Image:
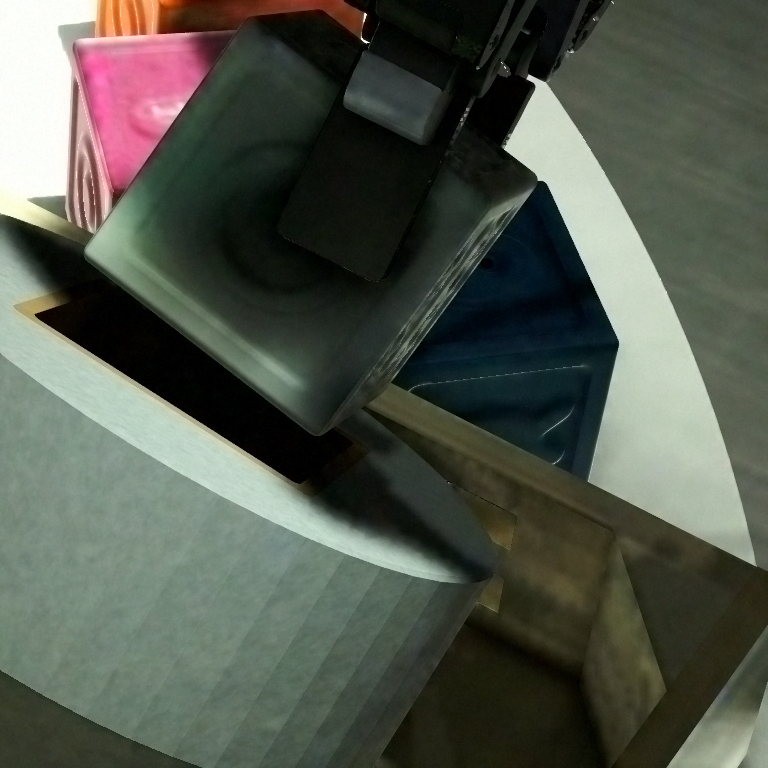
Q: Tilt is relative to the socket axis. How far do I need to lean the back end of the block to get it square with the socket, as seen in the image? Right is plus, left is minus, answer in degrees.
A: -5°

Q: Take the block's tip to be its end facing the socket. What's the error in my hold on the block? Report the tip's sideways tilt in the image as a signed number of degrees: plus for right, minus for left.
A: -5°

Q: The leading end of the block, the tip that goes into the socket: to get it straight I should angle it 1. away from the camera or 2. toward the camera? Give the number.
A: 2
